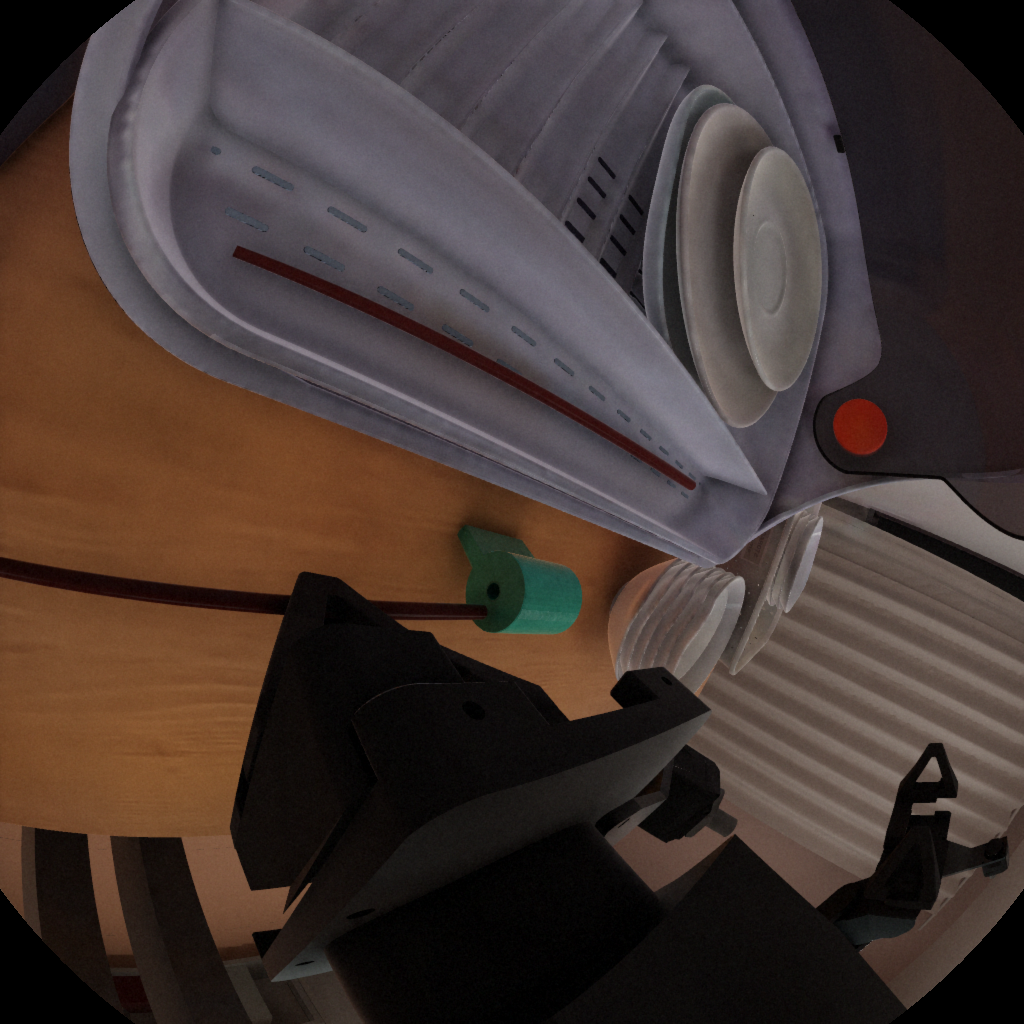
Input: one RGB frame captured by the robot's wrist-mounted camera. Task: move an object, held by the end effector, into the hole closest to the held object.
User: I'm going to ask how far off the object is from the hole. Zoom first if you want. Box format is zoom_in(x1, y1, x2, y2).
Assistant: zoom_in(440, 550, 540, 650)
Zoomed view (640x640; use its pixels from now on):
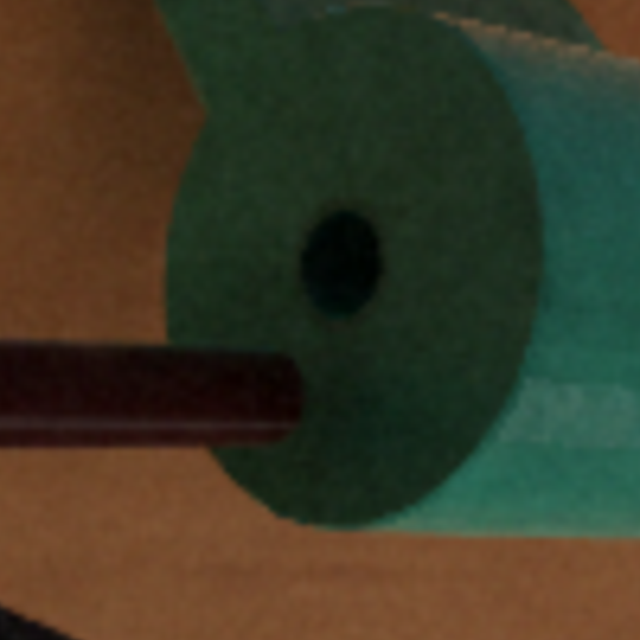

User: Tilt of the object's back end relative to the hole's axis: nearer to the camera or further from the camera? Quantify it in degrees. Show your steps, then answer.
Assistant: If it were straight, the object would be seen about 46° from end-on
It's seen about 41° from end-on
Its back end leans 46 - 41 = 5° nearer to the camera, so its leading end points further from the camera
=> Nearer, 5 deg

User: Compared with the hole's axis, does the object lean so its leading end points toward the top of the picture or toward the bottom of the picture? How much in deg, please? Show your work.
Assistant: Leading end at (267, 395)
20 mm back along its center line: (46, 394)
If it were straight, that would be at (32, 373)
The difference has a component of 18.4 px toward the bottom of the picture
At about 16.5 px/mm, that's 18.4 / 16.5 = 1.1 mm
Its back end leans asin(1.1 / 20) = 3° that way, so its leading end points toward the top of the picture
=> Up, 3 deg

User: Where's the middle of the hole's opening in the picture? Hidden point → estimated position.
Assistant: (341, 264)

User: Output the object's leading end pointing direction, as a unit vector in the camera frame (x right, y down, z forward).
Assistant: [0.61, 0.17, 0.77]

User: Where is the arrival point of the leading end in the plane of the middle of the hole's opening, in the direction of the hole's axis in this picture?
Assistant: (313, 399)

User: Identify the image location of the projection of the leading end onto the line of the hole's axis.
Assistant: (295, 258)

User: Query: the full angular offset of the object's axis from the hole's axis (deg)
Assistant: 5 deg
